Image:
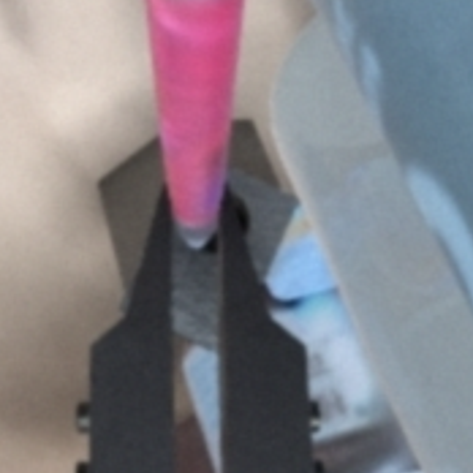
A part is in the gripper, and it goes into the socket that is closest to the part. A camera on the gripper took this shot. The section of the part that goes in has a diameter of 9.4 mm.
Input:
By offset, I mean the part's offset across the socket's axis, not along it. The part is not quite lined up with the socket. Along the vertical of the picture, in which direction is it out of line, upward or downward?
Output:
Downward
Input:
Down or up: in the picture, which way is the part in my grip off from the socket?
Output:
down
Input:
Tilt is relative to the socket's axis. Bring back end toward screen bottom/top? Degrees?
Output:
Toward screen bottom, 9°
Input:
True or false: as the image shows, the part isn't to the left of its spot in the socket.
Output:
False
